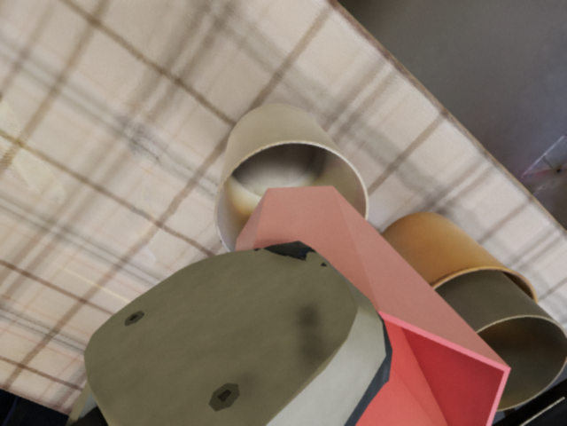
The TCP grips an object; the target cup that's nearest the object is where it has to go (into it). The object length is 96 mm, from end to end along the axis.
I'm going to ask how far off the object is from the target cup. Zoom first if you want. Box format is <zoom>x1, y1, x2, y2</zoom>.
<zoom>190, 70, 460, 340</zoom>
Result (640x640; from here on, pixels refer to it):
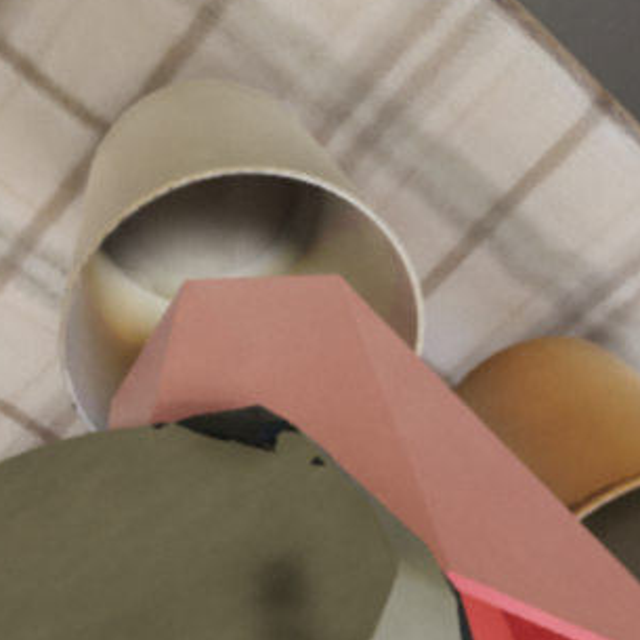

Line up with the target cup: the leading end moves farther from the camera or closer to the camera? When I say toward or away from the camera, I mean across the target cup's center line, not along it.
closer

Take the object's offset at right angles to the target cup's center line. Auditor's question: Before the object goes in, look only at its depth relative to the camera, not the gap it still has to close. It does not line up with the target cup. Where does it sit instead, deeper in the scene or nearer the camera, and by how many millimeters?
Deeper in the scene, 3.9 mm
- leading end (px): (258, 395)
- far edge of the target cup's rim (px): (280, 484)
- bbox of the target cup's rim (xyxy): [64, 174, 417, 490]
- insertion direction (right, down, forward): [-0.10, -0.45, 0.89]
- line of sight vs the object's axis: 30°
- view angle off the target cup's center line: 28°
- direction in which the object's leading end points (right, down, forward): [-0.12, -0.43, 0.90]

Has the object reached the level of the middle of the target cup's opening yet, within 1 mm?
no
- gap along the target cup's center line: 13.5 mm
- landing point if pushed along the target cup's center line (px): (249, 361)
